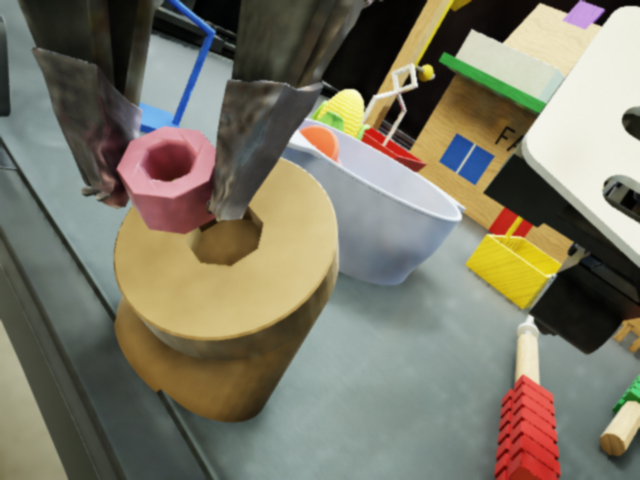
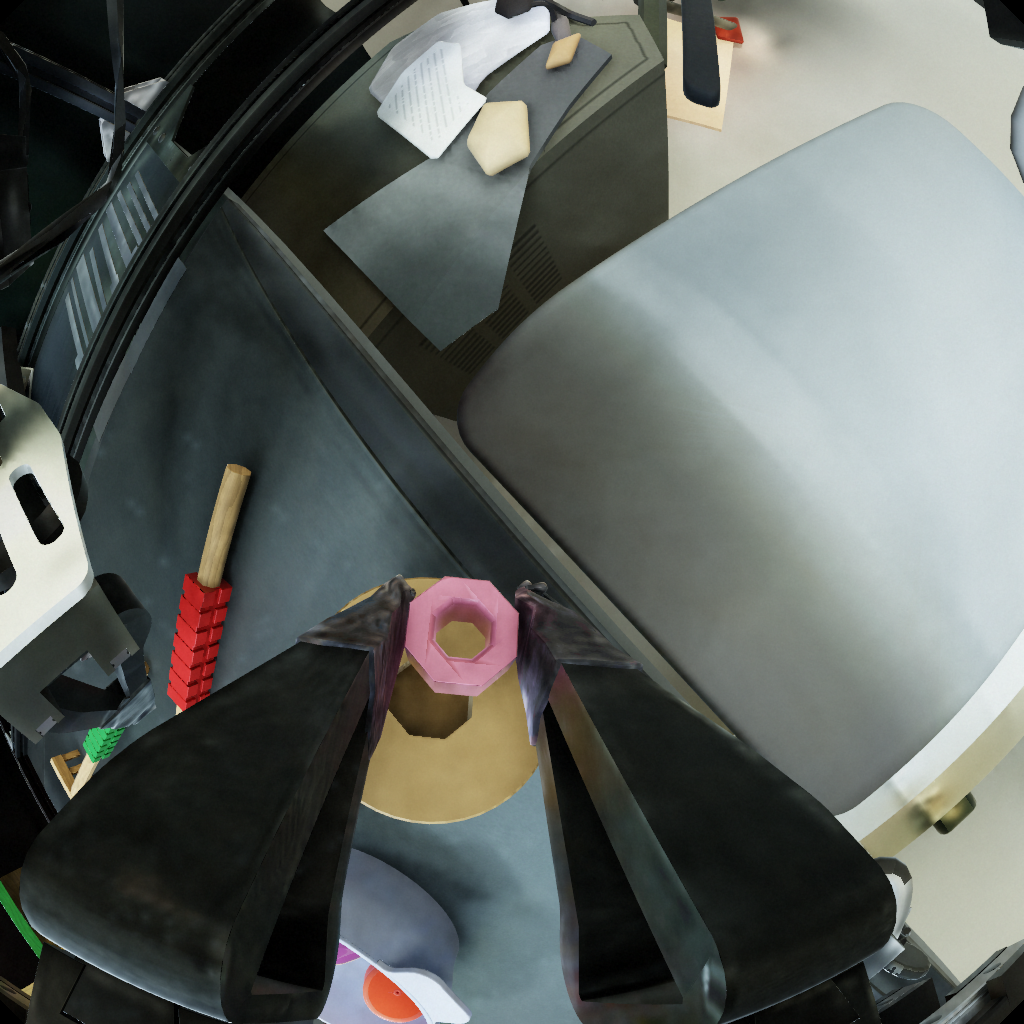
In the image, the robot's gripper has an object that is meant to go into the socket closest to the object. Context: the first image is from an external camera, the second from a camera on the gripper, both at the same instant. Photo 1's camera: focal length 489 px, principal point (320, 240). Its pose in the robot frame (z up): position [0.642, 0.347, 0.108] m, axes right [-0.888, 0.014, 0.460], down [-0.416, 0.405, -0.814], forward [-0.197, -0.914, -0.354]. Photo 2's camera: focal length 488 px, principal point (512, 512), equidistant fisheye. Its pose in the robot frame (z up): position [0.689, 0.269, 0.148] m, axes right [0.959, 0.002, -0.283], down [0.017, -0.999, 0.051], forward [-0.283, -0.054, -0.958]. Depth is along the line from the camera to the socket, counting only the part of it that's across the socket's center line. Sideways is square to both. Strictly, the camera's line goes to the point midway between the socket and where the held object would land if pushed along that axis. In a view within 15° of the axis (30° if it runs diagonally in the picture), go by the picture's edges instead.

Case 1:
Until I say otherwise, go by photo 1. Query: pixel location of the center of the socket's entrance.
(225, 232)
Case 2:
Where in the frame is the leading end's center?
(180, 198)
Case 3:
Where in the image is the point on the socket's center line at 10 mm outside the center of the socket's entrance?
(216, 212)
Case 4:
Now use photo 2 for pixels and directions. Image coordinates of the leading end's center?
(459, 646)
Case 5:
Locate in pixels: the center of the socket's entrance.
(431, 695)
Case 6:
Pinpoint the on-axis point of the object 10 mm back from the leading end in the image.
(462, 633)
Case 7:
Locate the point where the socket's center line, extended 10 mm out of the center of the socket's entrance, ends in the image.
(434, 689)
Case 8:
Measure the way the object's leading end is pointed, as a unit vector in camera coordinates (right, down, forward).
[-0.14, 0.49, 0.86]
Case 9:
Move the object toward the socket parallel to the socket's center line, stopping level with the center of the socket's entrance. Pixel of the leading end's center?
(446, 670)
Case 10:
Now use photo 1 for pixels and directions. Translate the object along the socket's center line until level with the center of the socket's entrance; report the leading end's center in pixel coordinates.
(207, 252)
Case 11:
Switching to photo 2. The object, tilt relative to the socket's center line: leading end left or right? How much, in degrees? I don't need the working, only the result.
Right, 5 degrees
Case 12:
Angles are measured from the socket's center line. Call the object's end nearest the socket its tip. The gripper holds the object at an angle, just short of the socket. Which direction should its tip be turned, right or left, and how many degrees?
Left, 5 degrees
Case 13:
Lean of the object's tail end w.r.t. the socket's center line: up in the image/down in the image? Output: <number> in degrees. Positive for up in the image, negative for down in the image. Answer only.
-1
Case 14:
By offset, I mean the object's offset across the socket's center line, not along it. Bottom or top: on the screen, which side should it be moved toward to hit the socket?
bottom
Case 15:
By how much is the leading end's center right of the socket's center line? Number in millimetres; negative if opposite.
3.7
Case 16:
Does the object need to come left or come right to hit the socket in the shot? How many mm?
Left, 3.7 mm
